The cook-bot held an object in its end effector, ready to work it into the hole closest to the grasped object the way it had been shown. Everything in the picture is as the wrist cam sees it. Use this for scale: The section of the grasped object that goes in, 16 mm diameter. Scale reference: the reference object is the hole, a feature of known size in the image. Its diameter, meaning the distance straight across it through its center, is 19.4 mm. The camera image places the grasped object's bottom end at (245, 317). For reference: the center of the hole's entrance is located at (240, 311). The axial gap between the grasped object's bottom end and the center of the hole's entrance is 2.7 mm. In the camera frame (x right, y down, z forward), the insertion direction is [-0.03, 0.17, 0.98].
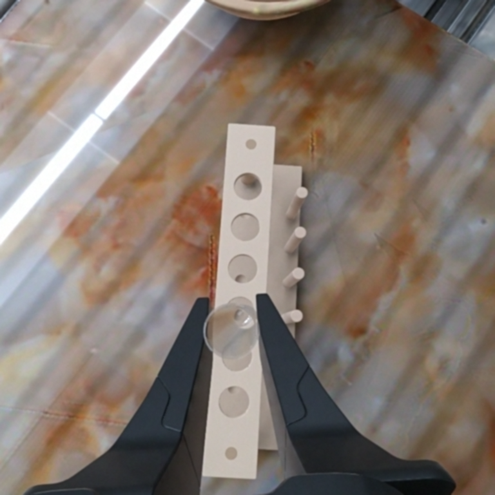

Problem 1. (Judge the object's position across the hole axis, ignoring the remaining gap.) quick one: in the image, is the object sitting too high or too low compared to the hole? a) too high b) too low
b

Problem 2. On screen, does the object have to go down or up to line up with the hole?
Up

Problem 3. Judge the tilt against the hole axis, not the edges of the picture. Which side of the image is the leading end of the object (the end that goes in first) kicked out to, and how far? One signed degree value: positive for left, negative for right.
-3°

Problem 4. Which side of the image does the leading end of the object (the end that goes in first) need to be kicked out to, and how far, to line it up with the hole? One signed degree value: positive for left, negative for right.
3°

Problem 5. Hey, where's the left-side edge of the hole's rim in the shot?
(225, 311)

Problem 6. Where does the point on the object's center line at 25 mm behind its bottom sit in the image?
(244, 318)

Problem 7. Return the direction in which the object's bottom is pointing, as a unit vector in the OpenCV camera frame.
[0.02, 0.12, 0.99]

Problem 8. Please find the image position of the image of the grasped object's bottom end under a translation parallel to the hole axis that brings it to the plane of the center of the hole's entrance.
(245, 317)

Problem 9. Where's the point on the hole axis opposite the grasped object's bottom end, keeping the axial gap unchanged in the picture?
(240, 311)
